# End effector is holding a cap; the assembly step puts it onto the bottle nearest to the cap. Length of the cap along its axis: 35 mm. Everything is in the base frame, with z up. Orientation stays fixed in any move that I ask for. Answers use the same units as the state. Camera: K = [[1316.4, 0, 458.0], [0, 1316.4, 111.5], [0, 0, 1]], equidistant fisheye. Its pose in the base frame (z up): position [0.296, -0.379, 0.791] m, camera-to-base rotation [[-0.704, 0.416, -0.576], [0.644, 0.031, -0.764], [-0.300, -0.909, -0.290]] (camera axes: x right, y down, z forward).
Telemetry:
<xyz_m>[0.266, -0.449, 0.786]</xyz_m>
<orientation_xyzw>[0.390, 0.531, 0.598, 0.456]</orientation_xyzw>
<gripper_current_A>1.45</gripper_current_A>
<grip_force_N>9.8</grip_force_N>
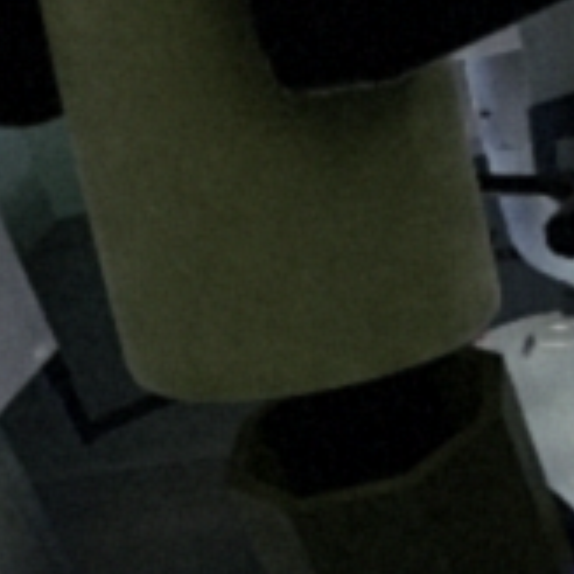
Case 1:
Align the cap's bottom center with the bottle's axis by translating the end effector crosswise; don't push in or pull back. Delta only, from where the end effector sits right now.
[0.000, 0.002, 0.000]
